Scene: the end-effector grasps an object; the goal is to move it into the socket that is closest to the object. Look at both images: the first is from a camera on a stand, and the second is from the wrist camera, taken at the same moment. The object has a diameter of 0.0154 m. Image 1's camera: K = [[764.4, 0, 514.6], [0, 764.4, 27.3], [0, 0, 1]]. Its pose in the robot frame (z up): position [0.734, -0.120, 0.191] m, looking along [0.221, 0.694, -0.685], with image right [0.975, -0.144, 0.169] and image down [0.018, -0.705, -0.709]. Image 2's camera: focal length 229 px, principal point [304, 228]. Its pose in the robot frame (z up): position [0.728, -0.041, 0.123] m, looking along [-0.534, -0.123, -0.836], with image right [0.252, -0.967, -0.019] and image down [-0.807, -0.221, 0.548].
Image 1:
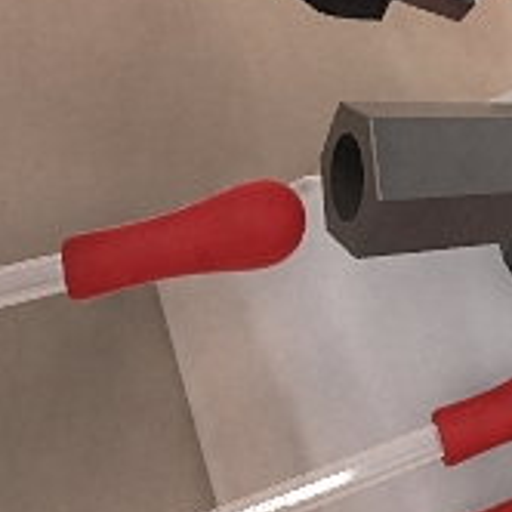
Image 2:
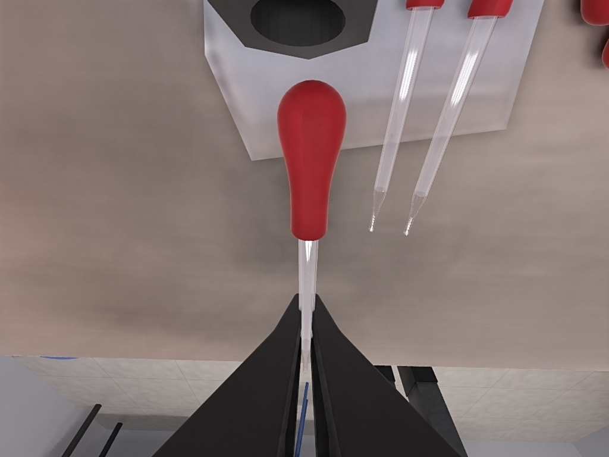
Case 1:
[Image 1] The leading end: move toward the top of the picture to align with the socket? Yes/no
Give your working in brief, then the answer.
Leading end at [305, 212], socket at [346, 177]
Gap along the axis ≈ 6.5 mm
Pushed straight in, it lands at [339, 209]
Its miss has a component of 32.2 px toward the bottom of the picture
Scale that way ≈ 5.55 px/mm
Offset = 32.2 / 5.55 = 5.8 mm
=> Yes

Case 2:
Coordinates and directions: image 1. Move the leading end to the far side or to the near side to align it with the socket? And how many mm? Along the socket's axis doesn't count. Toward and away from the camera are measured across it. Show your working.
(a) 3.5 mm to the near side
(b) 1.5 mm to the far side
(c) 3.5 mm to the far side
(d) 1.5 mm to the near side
Image 1: leading end at [305, 212], socket at [346, 177]
Image 2: leading end at [312, 79], socket at [298, 24]
Let g be the gap along the axis, d the offset away from image 1's camera, and s the offset downward in image 1
s ≈ 5.8 mm
In image 1 it looks 7.2 mm out along the axis: 0.93 g + 0.37 d - 0.01 s = 7.2
In image 2 it looks 3.1 mm across the axis (right is positive): -0.53 d + 0.85 s = 3.1
Solving: g = 6.4 mm, d = 3.5 mm
=> a

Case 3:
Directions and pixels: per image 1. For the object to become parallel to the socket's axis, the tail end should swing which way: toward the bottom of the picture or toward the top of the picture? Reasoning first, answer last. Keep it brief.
Leading end at [305, 212]
30 mm back along its center line: [121, 257]
If it were straight, that would be at [119, 225]
The difference has a component of 33.9 px toward the bottom of the picture
At about 6.39 px/mm, that's 33.9 / 6.39 = 5.3 mm
Its tail end leans asin(5.3 / 30) = 10° that way, so its leading end points toward the top of the picture
=> Up

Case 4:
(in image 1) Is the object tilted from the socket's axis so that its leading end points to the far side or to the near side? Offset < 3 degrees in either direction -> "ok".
Near side

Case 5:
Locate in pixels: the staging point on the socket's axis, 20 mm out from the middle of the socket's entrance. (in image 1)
[233, 182]

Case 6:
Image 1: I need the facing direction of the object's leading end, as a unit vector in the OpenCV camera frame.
[0.91, -0.16, 0.38]

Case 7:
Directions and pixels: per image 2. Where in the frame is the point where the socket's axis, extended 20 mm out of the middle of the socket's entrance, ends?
[296, 147]

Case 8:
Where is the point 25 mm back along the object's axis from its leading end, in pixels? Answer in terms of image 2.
[309, 192]

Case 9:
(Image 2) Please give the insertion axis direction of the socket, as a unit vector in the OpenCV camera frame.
[0.03, -0.96, -0.28]

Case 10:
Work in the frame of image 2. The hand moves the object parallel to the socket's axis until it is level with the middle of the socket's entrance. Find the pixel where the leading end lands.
[313, 42]
